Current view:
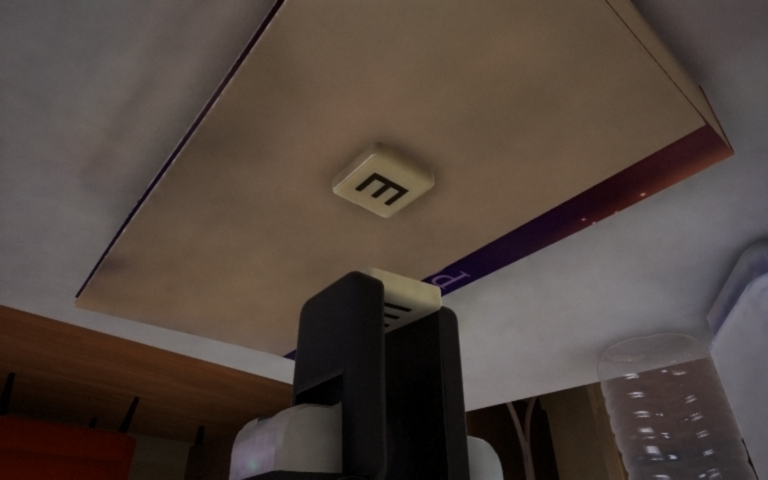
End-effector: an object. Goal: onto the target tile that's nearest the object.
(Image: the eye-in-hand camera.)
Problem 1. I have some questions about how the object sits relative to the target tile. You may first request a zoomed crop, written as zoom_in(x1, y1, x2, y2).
zoom_in(270, 90, 520, 340)
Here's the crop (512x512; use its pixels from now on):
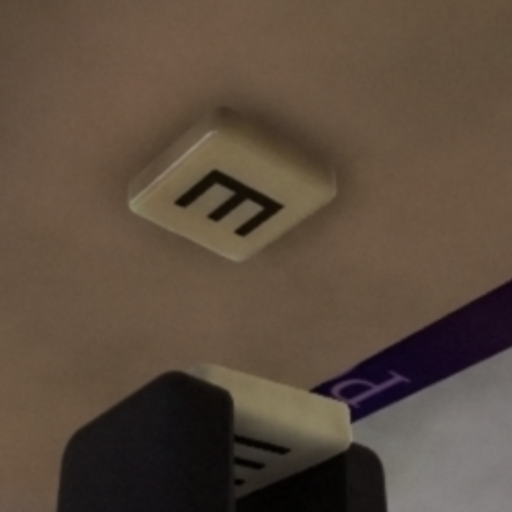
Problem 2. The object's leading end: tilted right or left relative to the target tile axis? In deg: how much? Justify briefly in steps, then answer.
Leading end at (233, 418)
10 mm back along its center line: (233, 504)
If it were straight, that would be at (234, 504)
The difference has a component of 1.2 px left
At about 9.52 px/mm, that's 1.2 / 9.52 = 0.1 mm
Its back end leans asin(0.1 / 10) = 1° that way, so its leading end points right
=> 1° right
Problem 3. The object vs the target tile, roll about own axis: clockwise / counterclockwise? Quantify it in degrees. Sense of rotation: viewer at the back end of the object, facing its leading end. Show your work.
Across its leading end, its midline runs from (155, 397) to (305, 438)
Matched to the target tile, that would run from (163, 391) to (297, 443)
So it's rolled about 10° counterclockwise
=> 10° counterclockwise
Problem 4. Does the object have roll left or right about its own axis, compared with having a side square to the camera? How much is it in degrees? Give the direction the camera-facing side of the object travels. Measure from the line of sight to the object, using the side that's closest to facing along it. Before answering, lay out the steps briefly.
Across its leading end, its midline runs from (155, 397) to (305, 438)
Square to the camera, that would run from (146, 418) to (320, 418)
So it's rolled about 30° right
=> 30° right
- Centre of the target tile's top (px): (231, 203)
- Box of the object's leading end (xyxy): [116, 358, 355, 468]
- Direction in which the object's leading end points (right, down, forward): [0.00, -0.84, 0.55]
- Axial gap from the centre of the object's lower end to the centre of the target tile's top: 27.7 mm
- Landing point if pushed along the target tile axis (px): (230, 221)
